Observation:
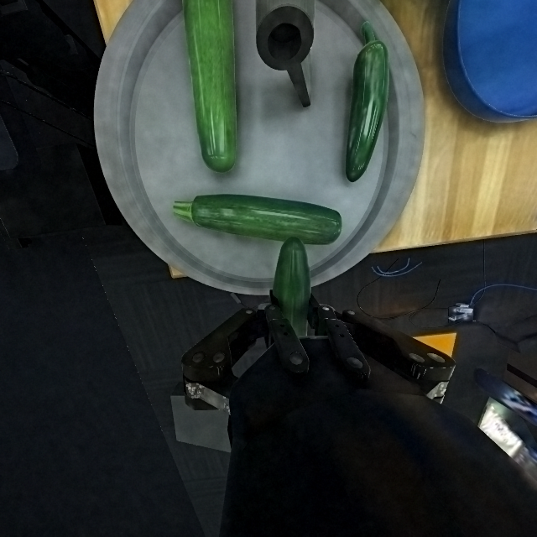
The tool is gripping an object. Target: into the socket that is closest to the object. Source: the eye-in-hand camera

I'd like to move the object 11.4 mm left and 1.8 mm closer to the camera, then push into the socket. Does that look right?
Yes. It's already straight, so go ahead.
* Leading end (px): (293, 236)
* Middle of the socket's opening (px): (284, 43)
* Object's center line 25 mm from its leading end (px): (292, 263)
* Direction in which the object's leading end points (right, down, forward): [-0.01, -0.97, -0.25]
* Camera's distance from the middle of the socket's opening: 19.5 cm
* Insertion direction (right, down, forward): [0.00, -0.97, -0.24]
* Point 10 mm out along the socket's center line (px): (284, 61)
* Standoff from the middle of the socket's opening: 133.5 mm
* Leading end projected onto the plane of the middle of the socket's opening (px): (300, 44)
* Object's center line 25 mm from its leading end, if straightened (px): (292, 263)
